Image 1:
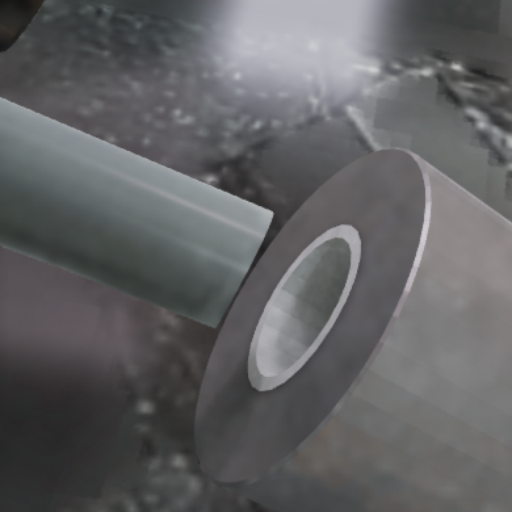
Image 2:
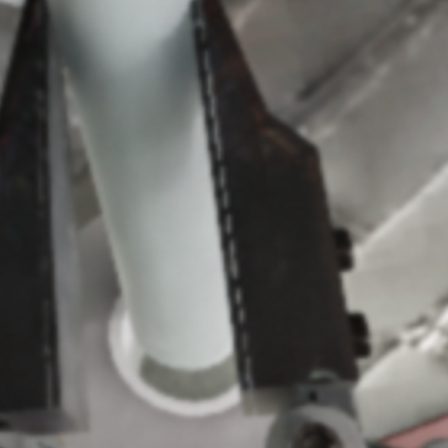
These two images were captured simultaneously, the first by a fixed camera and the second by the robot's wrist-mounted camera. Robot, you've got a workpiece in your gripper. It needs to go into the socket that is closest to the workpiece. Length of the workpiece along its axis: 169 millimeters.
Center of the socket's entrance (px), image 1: (302, 305)
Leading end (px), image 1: (248, 271)
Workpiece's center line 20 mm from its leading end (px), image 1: (129, 225)
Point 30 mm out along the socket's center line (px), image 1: (148, 217)
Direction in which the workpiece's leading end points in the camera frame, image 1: [0.87, 0.38, 0.32]
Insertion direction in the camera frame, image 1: [0.71, 0.49, 0.51]
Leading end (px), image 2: (185, 323)
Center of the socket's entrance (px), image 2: (188, 335)
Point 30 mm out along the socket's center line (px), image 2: (179, 289)
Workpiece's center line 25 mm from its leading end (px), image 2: (170, 247)
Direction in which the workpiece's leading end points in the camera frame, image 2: [0.18, 0.72, 0.67]
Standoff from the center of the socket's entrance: 12 mm
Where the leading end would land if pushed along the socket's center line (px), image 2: (188, 339)
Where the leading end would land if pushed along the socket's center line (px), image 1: (305, 303)
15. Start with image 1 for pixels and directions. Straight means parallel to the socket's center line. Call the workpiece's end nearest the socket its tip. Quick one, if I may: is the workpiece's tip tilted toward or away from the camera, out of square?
Toward
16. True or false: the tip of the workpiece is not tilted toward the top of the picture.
False
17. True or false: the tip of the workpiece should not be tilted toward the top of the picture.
True
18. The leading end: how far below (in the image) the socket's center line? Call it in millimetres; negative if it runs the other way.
0
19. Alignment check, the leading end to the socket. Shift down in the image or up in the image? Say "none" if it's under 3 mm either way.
none
